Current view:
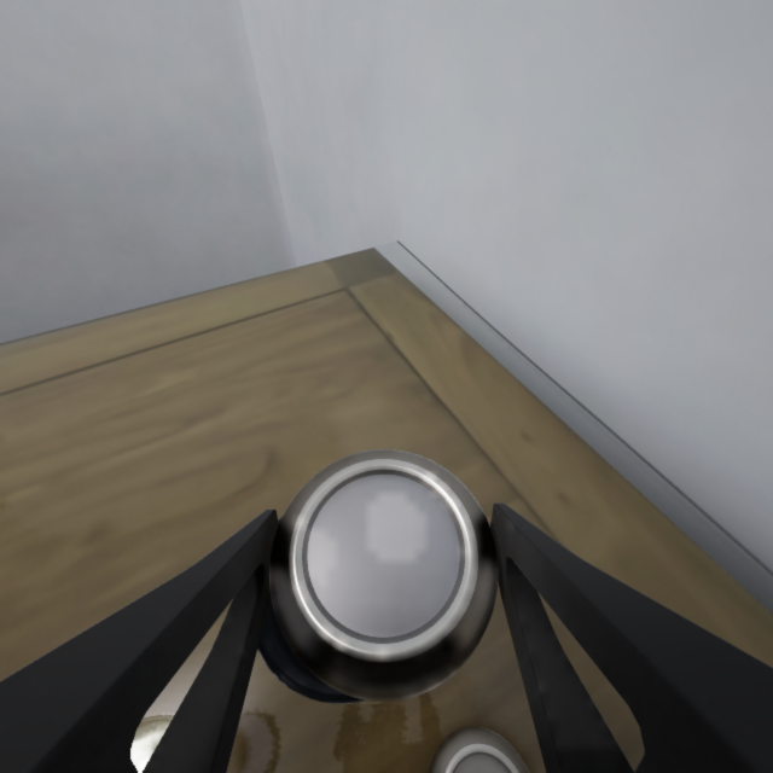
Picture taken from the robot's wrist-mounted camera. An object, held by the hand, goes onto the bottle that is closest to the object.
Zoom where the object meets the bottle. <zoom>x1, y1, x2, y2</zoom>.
<zoom>120, 333, 560, 773</zoom>
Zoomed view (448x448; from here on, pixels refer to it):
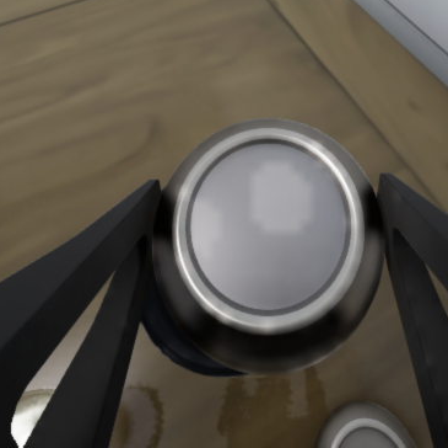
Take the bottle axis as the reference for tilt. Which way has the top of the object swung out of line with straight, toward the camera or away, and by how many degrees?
Toward the camera, 4°
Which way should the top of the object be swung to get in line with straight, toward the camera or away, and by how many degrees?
Away from the camera, 4°
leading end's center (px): (268, 227)
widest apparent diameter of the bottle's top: 227 px
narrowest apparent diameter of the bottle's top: 198 px
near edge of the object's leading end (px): (298, 370)
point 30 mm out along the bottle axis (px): (220, 209)
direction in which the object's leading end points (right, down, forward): [0.00, 0.62, 0.79]
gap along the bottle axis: 7.0 mm
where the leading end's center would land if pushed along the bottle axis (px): (269, 234)
